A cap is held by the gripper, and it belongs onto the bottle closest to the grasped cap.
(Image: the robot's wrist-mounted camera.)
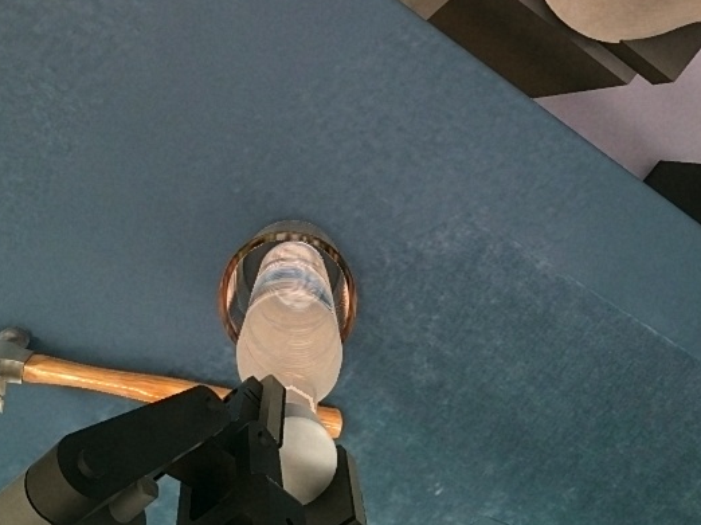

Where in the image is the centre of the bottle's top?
x=286, y=413
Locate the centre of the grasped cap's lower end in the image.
x=283, y=445
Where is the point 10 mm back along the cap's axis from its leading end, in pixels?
x=288, y=458
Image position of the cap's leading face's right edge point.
x=327, y=445
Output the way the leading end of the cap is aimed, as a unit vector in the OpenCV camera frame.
[-0.19, -0.13, 0.97]
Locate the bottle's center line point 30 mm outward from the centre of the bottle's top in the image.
x=283, y=455
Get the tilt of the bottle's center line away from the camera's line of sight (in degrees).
28 deg
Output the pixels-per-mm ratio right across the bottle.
2.5
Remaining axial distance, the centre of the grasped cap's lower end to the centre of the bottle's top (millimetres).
35 mm
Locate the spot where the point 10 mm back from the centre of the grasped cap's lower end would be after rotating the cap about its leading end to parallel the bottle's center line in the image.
x=282, y=462
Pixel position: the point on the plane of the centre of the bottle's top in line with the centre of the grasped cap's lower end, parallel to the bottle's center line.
x=286, y=398
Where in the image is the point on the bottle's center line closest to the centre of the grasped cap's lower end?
x=283, y=463
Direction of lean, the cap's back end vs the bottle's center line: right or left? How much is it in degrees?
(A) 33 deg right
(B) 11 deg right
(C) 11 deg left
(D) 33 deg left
B
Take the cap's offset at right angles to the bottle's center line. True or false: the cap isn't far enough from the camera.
True
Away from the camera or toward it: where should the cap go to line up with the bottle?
Away from it
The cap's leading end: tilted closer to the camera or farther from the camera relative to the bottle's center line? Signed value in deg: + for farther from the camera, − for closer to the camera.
8
